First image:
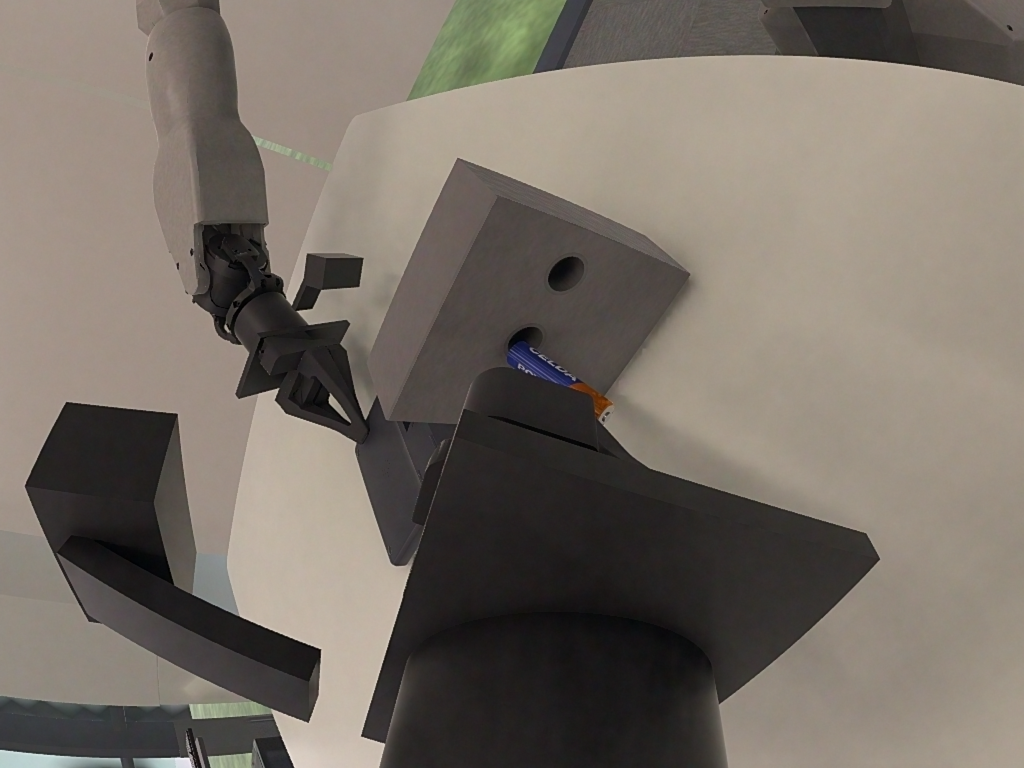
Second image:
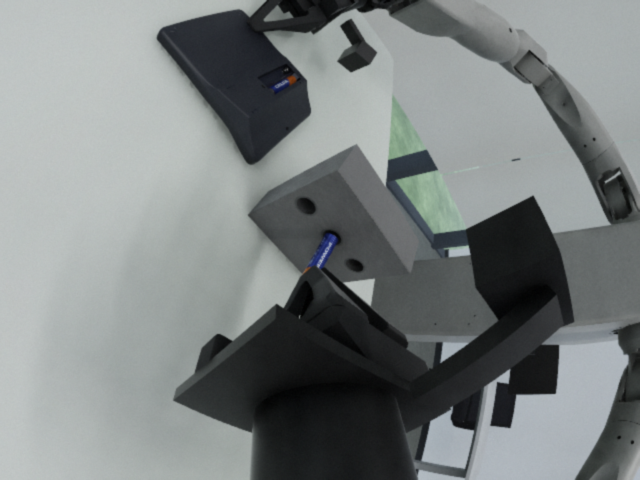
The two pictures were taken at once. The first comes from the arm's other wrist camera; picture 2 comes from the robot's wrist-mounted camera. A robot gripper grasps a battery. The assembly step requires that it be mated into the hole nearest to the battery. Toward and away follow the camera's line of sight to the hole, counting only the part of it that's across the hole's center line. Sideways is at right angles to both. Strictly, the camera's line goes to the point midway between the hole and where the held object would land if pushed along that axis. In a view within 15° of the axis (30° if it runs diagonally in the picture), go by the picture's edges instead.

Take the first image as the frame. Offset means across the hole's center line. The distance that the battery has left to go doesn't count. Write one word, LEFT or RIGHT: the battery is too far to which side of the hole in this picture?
LEFT
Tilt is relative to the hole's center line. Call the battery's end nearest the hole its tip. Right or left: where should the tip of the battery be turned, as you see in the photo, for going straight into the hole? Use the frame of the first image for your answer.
right
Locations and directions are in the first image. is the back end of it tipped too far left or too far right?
right
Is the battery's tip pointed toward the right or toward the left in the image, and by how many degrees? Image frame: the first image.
Toward the left, 18°
